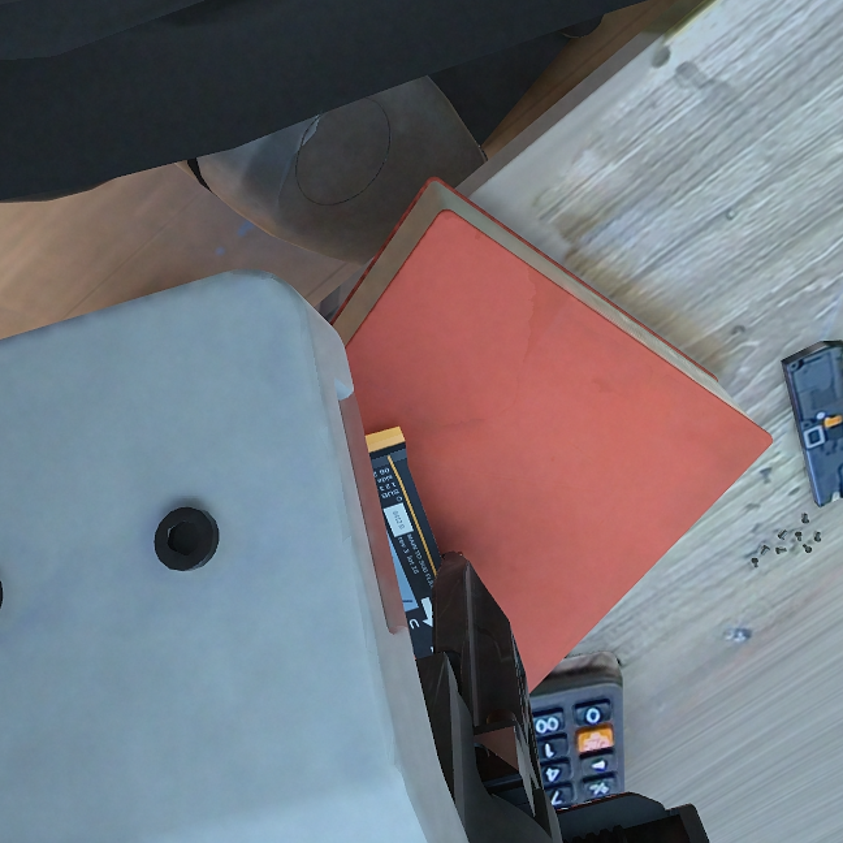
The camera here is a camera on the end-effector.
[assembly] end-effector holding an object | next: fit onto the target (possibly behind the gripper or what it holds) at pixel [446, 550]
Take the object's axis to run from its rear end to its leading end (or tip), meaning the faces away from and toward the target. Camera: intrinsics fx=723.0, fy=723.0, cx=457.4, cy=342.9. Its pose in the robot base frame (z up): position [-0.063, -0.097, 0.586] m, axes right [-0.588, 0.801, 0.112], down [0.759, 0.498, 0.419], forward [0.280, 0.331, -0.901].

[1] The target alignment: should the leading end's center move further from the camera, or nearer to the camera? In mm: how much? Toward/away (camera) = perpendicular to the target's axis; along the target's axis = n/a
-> Further, 1 mm

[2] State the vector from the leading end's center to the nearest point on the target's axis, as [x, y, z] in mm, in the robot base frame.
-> [-5.9, 8.4, 0.0]

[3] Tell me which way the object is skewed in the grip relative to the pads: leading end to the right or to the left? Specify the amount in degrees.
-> Unclear from this view: probably between 27° left and 11° right. A closer look or another angle would help.

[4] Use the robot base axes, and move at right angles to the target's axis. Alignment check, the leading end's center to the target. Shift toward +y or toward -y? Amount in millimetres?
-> +y, 8 mm

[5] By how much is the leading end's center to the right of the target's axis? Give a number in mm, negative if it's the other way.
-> -10

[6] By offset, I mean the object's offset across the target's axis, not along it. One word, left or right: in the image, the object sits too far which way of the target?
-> left

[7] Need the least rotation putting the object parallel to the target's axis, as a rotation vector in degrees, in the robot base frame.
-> [-1, 0, 0]
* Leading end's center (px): [411, 563]
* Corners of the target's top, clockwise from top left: [444, 205], [782, 436], [448, 779], [123, 661]
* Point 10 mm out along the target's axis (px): [450, 575]
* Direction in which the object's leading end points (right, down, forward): [-0.10, -0.41, 0.90]
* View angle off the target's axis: 41°
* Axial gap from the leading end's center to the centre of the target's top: 4 mm
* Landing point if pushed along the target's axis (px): [411, 553]
